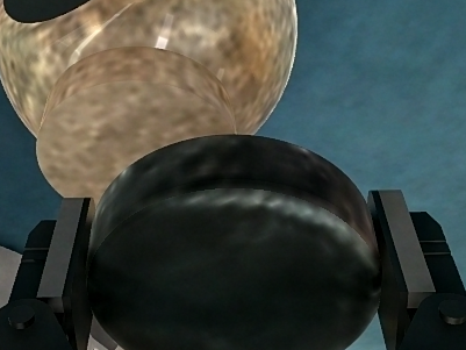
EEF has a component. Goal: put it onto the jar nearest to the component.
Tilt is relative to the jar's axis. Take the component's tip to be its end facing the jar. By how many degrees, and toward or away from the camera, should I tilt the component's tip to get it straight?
6 degrees, toward the camera.
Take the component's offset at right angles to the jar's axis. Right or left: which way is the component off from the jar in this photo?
It's off to the right.
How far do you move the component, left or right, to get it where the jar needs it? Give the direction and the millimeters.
23 mm left
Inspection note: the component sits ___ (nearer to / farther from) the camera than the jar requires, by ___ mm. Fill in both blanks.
Nearer to, 7 mm
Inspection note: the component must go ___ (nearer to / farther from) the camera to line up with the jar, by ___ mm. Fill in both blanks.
Farther from, 7 mm
